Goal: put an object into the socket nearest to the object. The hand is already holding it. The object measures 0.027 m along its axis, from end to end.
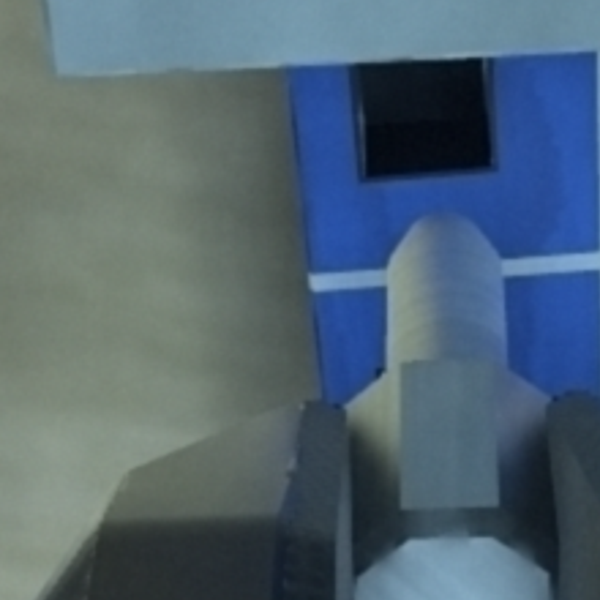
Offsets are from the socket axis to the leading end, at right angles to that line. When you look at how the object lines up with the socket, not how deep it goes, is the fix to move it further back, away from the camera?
No
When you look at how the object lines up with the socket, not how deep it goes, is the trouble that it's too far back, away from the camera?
Yes
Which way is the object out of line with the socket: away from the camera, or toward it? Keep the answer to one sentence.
It is out of line away from the camera.
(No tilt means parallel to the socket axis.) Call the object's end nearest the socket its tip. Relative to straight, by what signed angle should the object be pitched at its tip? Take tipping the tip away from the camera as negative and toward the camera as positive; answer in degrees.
-12°
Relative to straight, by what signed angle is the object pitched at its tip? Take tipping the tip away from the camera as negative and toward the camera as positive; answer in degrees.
+12°
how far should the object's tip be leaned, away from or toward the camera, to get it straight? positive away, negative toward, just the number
+12°
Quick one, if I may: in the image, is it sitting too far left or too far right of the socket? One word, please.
right
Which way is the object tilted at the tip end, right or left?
Right
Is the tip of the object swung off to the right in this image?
Yes.
